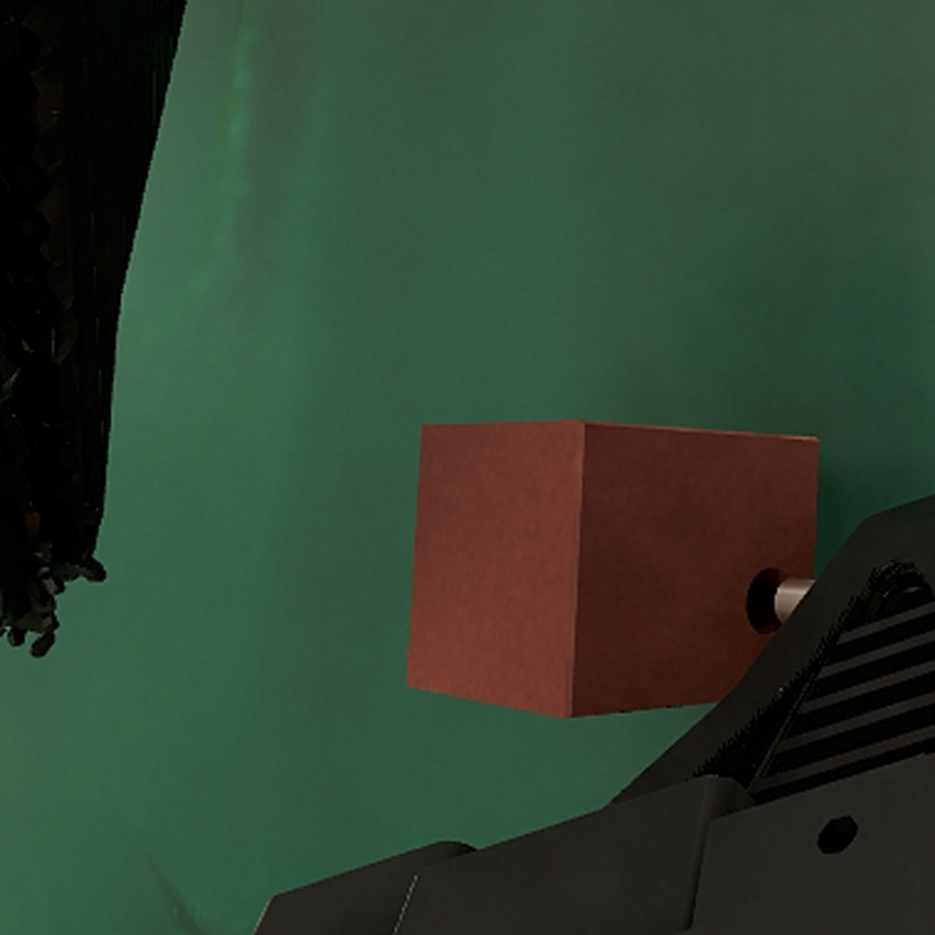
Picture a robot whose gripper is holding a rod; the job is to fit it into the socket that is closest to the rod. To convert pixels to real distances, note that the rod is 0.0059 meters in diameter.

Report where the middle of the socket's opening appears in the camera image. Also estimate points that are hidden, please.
[771, 601]
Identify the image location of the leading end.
[787, 602]
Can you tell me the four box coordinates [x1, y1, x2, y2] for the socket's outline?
[746, 567, 795, 636]
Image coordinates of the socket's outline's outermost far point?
[795, 604]
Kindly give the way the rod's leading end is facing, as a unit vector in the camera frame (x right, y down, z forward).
[-0.73, 0.07, 0.68]
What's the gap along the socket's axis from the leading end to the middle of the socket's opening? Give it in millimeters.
4.8 mm
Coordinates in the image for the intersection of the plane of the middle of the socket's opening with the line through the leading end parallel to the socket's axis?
[761, 599]
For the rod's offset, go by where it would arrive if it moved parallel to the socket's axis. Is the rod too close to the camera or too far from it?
Too close
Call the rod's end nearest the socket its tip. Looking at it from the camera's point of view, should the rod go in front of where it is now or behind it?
behind
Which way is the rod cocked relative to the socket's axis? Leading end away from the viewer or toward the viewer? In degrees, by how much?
1° toward
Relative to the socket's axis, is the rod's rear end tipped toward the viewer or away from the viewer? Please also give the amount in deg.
1° away
